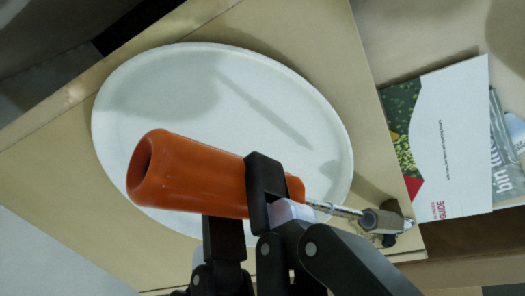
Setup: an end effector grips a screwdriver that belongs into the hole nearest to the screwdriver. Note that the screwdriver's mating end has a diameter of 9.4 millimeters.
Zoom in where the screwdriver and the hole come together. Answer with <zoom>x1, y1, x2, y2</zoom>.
<zoom>330, 150, 430, 250</zoom>
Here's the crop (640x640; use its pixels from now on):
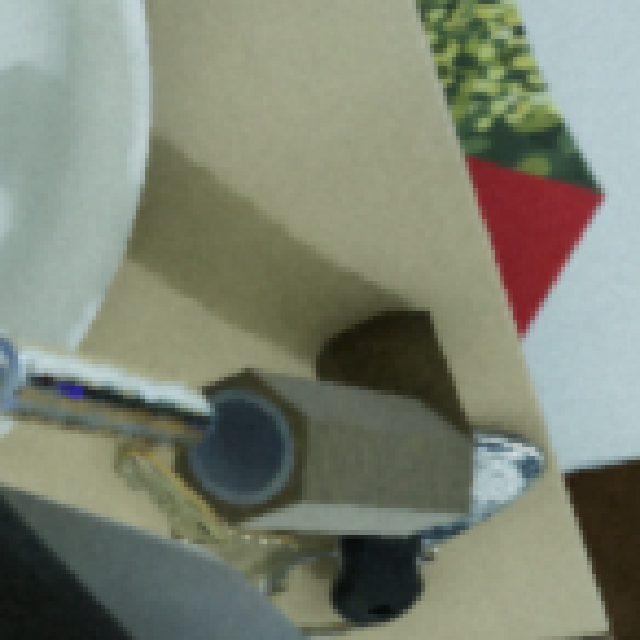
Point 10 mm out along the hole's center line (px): [204, 442]
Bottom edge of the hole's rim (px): [237, 493]
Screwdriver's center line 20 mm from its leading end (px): [143, 407]
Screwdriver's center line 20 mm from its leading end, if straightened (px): [135, 413]
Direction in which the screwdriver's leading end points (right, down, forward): [0.69, 0.28, 0.67]
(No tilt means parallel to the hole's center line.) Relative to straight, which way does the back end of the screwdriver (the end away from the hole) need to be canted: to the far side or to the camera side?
Far side
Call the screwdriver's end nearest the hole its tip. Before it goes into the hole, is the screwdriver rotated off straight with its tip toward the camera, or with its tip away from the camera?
It's rotated with its tip away from the camera.
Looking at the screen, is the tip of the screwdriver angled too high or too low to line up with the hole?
Too low
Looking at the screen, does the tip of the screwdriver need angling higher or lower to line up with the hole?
Higher
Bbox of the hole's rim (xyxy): [196, 399, 283, 494]
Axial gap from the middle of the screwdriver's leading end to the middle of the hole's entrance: 16.4 mm
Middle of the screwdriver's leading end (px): [212, 423]
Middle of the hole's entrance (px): [239, 446]
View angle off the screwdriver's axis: 24 deg
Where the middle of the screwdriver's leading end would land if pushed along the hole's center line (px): [269, 431]
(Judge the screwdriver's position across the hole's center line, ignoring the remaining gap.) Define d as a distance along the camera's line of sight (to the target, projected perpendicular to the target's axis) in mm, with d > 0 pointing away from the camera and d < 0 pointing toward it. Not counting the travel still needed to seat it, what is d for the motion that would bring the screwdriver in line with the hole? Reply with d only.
4.4
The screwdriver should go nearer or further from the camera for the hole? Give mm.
Further, 4.4 mm.
